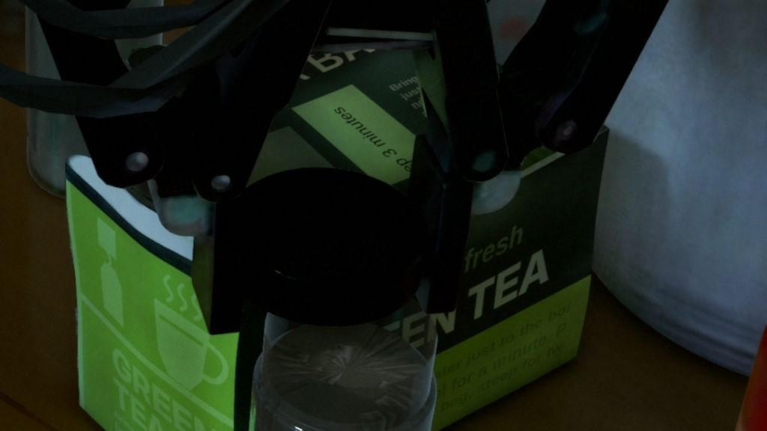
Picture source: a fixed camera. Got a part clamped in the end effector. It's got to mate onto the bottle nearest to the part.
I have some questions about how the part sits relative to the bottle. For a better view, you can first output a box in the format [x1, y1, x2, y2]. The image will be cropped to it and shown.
[160, 21, 570, 431]
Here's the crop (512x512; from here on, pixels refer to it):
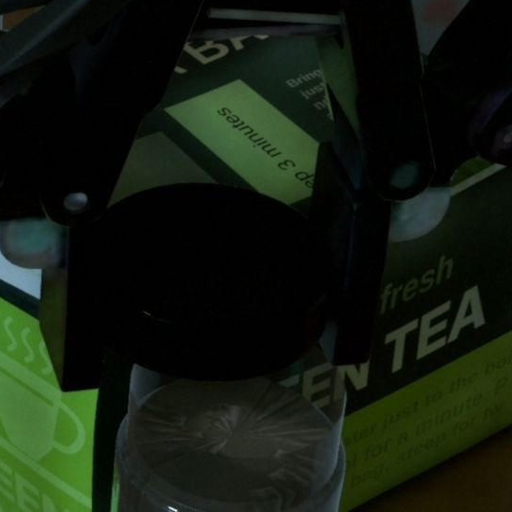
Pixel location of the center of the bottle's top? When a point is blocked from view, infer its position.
[233, 435]
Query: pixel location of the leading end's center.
[204, 304]
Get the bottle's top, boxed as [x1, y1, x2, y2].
[133, 371, 331, 503]
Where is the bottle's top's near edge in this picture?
[226, 502]
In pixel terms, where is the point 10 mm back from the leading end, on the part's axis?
[209, 260]
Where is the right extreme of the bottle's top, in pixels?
[332, 446]
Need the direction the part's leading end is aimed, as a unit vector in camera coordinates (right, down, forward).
[-0.10, 0.81, 0.58]
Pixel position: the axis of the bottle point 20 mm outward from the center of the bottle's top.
[242, 351]
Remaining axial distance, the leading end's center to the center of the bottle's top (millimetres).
22.1 mm
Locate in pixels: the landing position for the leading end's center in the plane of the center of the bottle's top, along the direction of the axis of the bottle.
[194, 396]
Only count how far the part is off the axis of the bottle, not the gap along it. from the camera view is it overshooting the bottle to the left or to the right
to the left
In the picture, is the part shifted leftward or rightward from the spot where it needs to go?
It's shifted leftward.
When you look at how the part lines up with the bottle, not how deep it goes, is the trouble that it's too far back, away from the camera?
Yes
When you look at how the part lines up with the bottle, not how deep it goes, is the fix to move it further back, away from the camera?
No
